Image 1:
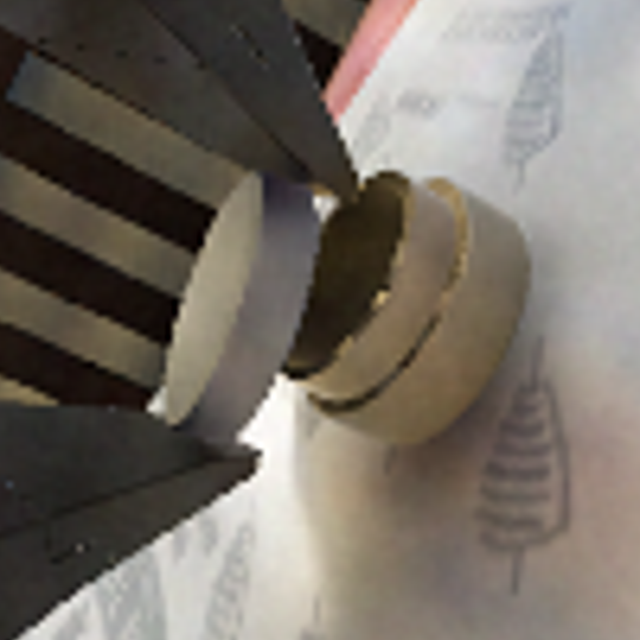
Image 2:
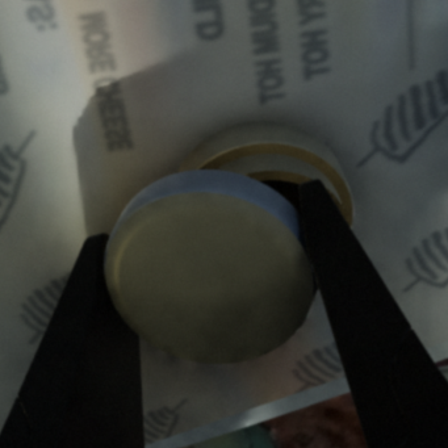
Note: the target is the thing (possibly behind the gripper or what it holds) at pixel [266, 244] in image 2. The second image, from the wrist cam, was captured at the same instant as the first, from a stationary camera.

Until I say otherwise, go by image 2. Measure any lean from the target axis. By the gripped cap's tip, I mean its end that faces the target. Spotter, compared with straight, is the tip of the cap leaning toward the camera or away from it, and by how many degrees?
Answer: Away from the camera, 4°
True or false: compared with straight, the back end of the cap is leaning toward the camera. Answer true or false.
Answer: true
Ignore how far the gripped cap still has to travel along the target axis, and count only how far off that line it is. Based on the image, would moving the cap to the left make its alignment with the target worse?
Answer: Yes
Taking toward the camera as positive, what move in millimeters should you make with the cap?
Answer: -2.0 mm
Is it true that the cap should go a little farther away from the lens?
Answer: Yes
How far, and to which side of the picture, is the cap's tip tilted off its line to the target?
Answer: 9° to the right
